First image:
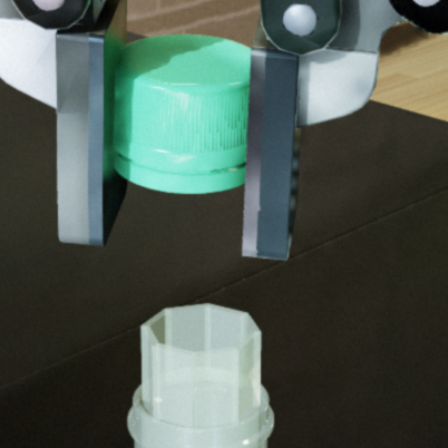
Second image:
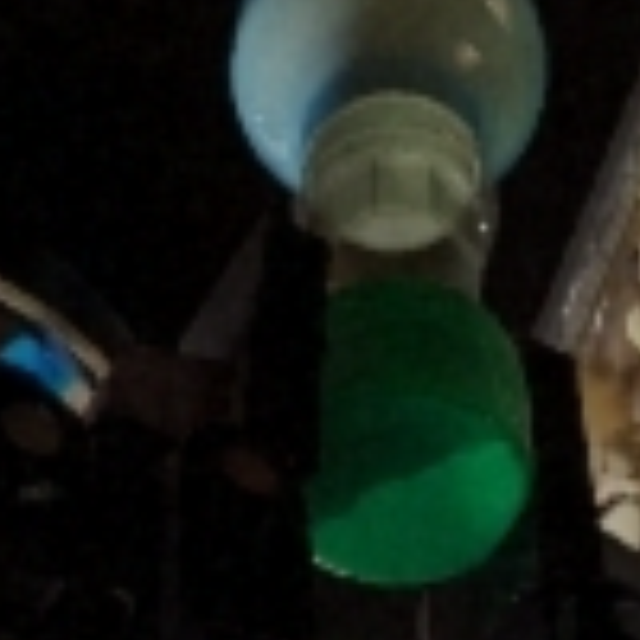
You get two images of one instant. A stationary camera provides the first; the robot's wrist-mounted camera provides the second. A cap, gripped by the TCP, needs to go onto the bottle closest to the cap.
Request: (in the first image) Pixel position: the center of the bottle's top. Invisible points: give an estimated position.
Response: (200, 328)
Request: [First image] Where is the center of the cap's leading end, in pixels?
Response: (187, 162)
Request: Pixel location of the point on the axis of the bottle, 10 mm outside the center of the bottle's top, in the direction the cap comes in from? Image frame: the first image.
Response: (200, 276)
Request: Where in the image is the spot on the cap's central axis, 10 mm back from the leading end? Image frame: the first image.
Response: (188, 106)
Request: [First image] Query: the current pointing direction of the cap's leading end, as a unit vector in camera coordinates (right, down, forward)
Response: [-0.07, 0.87, 0.48]
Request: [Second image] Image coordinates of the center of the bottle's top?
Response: (398, 281)
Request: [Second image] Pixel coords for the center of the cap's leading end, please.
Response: (396, 379)
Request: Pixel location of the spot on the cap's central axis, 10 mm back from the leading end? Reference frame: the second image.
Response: (398, 438)
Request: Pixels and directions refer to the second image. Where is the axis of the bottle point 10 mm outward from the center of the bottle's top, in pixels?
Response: (400, 322)
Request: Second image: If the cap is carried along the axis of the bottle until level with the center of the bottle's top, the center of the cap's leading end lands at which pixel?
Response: (390, 250)
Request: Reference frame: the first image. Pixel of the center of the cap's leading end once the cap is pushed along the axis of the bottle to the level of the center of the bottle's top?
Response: (187, 320)
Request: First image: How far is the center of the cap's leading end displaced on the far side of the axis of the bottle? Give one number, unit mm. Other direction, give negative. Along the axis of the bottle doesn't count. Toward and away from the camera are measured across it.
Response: 4
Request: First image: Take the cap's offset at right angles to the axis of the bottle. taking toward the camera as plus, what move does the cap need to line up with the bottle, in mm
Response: +4 mm
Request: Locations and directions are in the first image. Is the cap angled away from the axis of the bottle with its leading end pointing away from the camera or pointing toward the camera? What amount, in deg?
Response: 4° away
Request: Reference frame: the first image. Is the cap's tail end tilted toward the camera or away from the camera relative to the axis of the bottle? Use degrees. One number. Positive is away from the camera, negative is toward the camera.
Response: -4
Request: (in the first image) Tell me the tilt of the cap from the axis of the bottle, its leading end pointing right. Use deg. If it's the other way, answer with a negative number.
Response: -1
